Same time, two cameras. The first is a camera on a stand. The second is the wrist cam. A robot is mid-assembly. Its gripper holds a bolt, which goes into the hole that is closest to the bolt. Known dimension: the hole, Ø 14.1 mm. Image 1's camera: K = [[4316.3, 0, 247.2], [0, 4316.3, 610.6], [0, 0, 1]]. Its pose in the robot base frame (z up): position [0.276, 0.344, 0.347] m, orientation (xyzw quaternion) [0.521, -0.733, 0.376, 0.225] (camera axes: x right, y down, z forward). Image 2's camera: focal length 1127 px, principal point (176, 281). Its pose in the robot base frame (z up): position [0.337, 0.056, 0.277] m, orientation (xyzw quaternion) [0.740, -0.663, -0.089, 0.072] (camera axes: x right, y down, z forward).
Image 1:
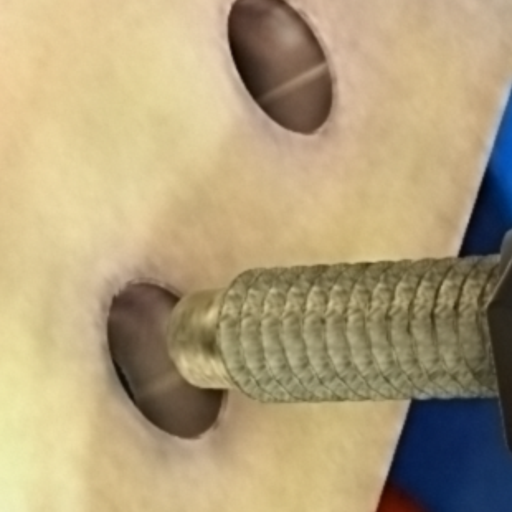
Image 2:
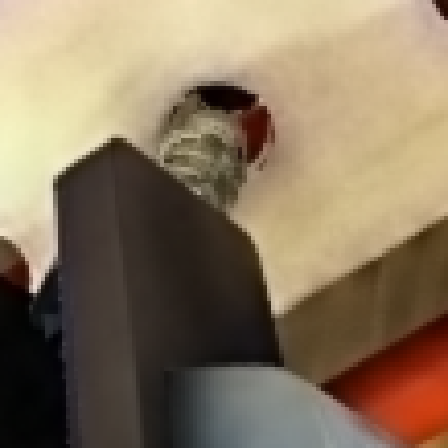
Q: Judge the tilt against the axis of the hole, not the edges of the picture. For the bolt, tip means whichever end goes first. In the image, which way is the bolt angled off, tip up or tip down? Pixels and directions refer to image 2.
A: Tip up

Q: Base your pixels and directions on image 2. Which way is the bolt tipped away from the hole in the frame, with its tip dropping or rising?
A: rising

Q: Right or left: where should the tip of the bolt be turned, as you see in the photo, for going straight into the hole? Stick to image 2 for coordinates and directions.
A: left
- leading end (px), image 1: (198, 338)
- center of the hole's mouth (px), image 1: (168, 358)
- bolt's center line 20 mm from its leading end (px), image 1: (368, 330)
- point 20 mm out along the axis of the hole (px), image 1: (339, 273)
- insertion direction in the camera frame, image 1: [-0.72, 0.32, 0.62]
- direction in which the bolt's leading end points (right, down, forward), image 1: [-0.70, -0.01, 0.71]
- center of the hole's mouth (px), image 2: (220, 135)
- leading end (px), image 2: (215, 135)
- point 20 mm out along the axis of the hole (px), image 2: (220, 150)
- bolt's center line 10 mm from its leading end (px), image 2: (201, 165)
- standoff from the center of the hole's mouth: 4 mm
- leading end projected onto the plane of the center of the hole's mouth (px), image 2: (215, 132)
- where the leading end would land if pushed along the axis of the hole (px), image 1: (162, 356)
